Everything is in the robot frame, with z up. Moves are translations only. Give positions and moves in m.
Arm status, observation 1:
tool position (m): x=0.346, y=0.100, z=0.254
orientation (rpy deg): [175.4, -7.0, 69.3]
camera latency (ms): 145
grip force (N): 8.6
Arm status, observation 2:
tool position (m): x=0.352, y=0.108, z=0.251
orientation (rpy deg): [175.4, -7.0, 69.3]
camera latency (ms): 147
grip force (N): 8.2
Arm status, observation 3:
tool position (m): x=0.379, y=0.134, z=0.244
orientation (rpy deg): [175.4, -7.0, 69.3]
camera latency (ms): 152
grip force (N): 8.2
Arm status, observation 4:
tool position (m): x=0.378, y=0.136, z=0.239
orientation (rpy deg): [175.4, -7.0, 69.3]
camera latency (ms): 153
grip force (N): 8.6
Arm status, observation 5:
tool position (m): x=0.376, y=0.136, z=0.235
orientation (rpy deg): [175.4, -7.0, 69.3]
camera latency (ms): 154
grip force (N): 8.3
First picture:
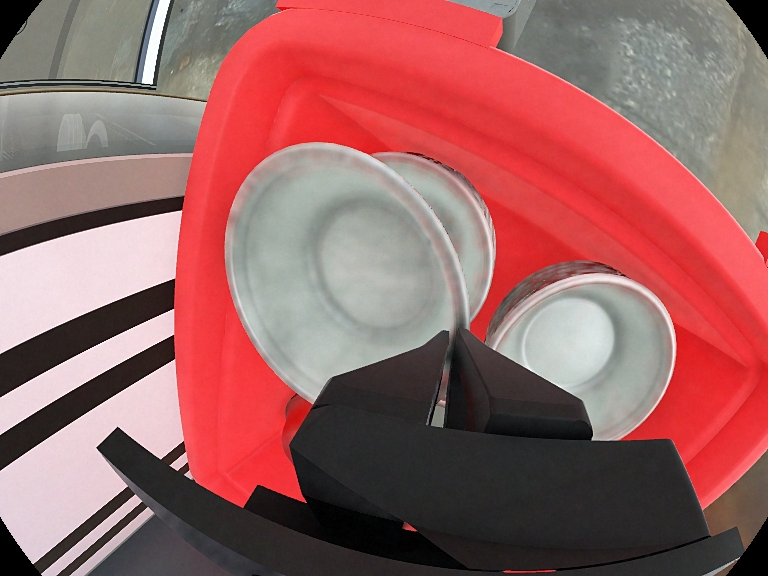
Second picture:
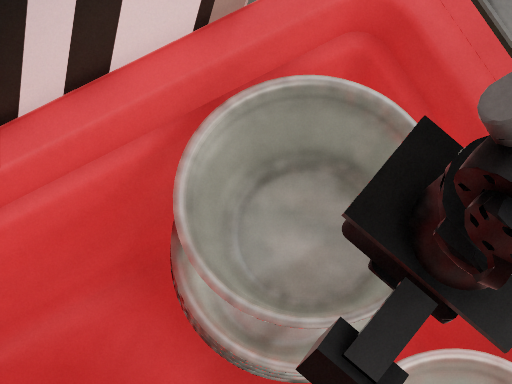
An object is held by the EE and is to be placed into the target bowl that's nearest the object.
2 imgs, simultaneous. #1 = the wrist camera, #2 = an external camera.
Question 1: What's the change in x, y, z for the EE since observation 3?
x=-0.003, y=0.002, z=-0.009
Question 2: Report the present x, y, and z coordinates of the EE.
x=0.376, y=0.136, z=0.235
